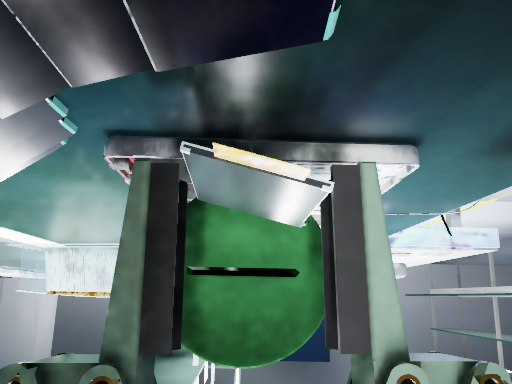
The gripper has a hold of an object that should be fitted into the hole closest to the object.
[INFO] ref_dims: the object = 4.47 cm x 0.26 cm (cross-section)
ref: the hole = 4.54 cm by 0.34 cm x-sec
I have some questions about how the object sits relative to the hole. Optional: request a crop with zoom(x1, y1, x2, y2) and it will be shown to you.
zoom(160, 120, 390, 350)
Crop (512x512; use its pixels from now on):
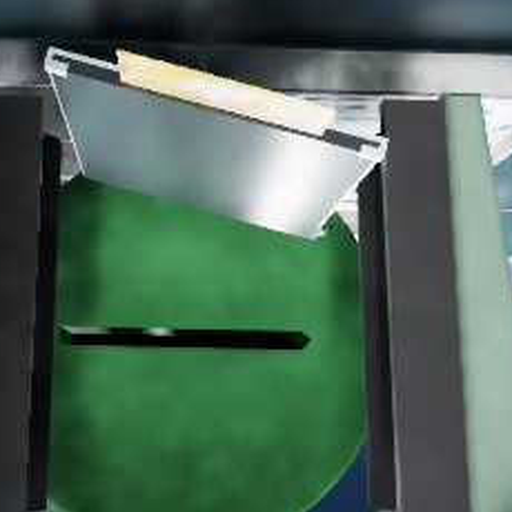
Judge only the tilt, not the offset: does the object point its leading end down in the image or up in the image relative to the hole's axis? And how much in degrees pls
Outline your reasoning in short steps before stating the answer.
Leading end at [203, 204]
50 mm back along its center line: [214, 128]
If it were straight, that would be at [210, 133]
The difference has a component of 5.3 px up in the image
At about 7.37 px/mm, that's 5.3 / 7.37 = 0.7 mm
Its rear end leans asin(0.7 / 50) = 1° that way, so its leading end points down in the image
Final answer: 1° down
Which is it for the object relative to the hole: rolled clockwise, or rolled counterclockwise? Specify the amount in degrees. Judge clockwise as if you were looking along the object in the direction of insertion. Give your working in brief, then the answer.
Across its leading end, its midline runs from [84, 171] to [323, 236]
Matched to the hole, that would run from [79, 200] to [326, 207]
So it's rolled about 14° clockwise
Final answer: 14° clockwise
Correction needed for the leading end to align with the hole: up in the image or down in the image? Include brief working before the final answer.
Leading end at [203, 204], hole at [185, 338]
Gap along the axis ≈ 5.9 mm
Pushed straight in, it lands at [202, 210]
Its miss has a component of 128.3 px up in the image
Scale that way ≈ 5.45 px/mm
Offset = 128.3 / 5.45 = 23.5 mm
Final answer: down
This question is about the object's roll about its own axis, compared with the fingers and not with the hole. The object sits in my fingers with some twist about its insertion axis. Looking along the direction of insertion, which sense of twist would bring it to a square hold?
Counterclockwise
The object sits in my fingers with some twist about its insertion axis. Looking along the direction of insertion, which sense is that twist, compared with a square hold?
Clockwise
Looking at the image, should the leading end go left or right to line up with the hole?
left
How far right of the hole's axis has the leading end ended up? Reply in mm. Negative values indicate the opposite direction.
3.0
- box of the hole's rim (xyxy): [59, 326, 311, 349]
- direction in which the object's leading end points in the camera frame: [-0.04, 0.24, 0.97]
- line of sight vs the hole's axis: 3°
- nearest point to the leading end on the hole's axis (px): [185, 336]
